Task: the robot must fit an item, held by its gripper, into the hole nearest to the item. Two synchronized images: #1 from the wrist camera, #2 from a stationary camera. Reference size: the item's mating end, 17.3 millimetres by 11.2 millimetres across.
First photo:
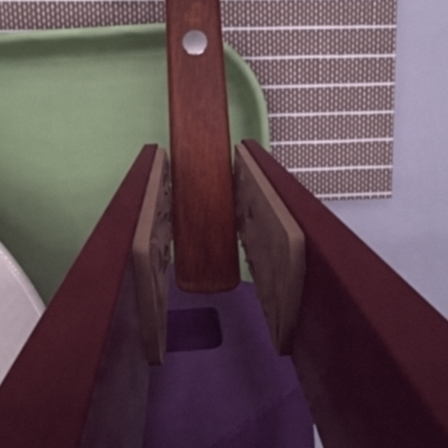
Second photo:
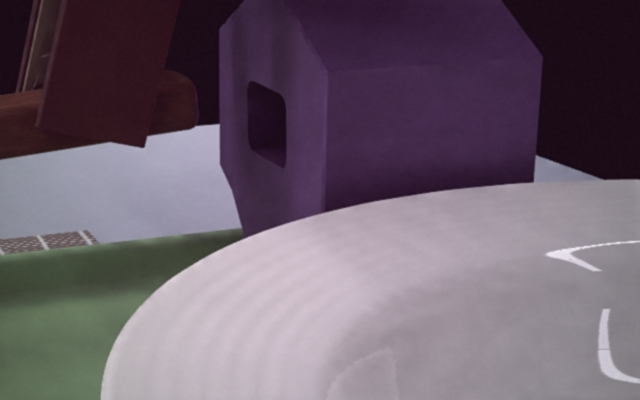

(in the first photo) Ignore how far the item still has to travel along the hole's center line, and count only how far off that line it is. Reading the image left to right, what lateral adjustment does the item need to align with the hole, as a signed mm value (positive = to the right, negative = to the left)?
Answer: -8.2 mm

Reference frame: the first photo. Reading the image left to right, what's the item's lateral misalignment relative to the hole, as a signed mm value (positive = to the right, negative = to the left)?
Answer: +8.2 mm

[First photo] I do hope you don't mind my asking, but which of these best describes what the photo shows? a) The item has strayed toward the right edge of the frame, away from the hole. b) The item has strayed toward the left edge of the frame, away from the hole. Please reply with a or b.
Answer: a

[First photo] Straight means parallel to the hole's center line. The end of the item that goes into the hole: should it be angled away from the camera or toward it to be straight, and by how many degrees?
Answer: Away from the camera, 5.0°

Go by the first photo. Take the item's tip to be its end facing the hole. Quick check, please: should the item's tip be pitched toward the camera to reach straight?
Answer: No

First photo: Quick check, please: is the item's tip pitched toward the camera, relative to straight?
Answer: Yes

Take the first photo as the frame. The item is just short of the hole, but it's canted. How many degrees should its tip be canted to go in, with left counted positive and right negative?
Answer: -1.9°

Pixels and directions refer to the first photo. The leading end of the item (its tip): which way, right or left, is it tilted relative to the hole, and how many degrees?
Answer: Left, 1.9°

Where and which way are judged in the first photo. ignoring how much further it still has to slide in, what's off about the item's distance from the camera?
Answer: it's too close

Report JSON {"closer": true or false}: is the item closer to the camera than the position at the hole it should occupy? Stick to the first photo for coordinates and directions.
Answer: {"closer": true}

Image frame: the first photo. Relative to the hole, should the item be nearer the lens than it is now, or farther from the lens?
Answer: Farther
